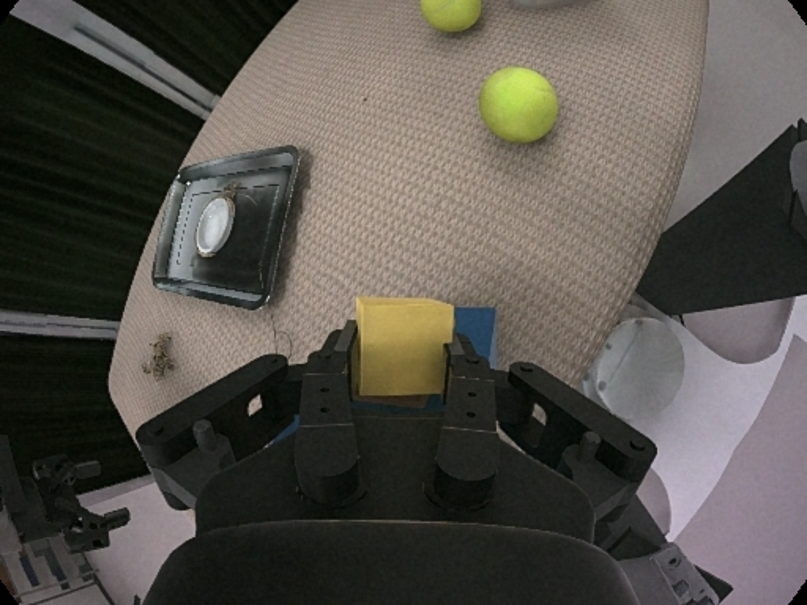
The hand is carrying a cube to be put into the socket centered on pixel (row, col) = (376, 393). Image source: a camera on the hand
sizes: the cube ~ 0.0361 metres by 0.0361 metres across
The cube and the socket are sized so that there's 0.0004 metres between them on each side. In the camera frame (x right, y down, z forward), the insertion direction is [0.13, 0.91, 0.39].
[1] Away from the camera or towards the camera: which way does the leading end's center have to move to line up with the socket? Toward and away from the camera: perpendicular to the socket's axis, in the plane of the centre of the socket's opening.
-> away
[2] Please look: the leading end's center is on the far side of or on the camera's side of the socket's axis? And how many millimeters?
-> camera's side, 21.7 mm
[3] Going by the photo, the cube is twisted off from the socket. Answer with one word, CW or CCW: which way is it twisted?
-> CCW
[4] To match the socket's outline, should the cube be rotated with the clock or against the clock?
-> with
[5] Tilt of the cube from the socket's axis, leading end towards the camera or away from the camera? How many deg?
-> towards, 18 degrees
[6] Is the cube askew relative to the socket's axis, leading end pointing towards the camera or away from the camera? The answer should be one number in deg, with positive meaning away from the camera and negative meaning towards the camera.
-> -18
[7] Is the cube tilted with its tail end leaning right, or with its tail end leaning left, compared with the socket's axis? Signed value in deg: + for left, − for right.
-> -11
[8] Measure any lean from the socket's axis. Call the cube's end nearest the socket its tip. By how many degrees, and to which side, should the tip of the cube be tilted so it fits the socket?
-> 11° to the right
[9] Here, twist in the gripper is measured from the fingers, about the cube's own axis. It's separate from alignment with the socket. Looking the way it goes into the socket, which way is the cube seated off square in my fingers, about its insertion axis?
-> Counterclockwise
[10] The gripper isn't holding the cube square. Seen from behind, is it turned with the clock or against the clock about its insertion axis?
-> It's turned against the clock.
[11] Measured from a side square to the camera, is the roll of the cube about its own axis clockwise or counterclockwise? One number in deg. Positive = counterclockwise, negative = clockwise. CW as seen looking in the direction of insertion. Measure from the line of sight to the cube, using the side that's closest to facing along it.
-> 11
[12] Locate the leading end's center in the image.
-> (397, 381)
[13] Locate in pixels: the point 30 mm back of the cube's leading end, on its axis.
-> (400, 314)
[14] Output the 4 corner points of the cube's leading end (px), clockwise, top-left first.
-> (355, 370), (426, 369), (449, 393), (360, 396)
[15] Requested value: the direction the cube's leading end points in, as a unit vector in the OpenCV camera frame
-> [-0.04, 1.00, 0.08]
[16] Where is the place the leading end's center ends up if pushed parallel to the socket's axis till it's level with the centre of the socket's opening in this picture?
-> (401, 401)
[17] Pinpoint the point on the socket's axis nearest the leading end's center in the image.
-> (390, 356)
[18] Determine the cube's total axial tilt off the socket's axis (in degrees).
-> 21 degrees
